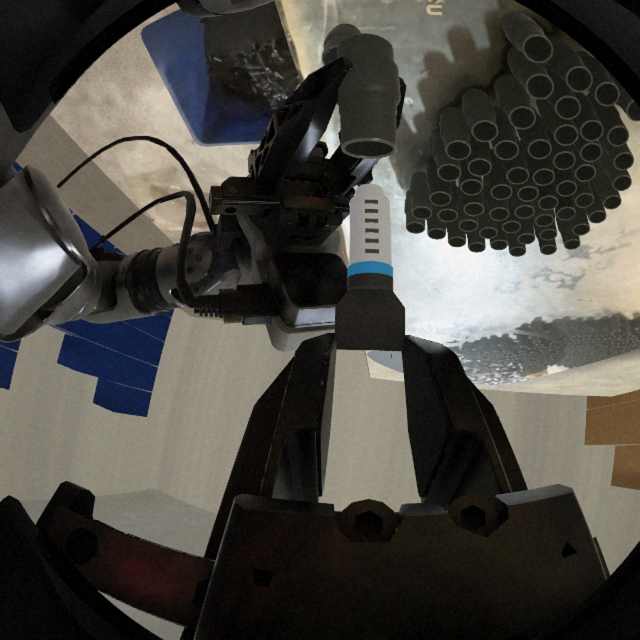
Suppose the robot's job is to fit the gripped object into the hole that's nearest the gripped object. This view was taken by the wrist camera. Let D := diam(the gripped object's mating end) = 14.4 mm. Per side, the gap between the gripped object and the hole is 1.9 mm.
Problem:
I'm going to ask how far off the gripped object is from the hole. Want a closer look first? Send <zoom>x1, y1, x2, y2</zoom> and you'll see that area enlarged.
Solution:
<zoom>230, 130, 460, 360</zoom>
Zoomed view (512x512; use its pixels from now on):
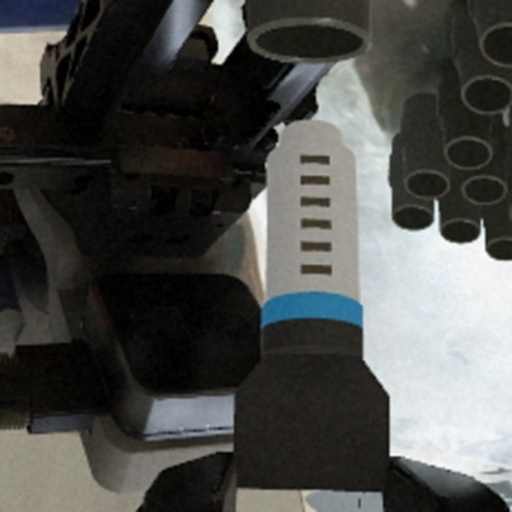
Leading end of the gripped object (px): (310, 134)
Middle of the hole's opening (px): (309, 45)
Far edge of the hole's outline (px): (309, 62)
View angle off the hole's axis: 70°
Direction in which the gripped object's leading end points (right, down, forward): [0.04, -0.99, 0.11]
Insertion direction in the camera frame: [0.00, -0.98, -0.19]
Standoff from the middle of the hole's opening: 15.9 mm
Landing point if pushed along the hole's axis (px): (309, 46)
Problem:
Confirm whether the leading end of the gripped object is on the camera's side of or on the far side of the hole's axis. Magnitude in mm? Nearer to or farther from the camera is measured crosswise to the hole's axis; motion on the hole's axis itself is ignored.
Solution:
0.6 mm to the far side
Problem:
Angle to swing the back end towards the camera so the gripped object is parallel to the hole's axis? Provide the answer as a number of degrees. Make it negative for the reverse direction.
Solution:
-17
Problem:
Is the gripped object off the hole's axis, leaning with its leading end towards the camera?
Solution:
No
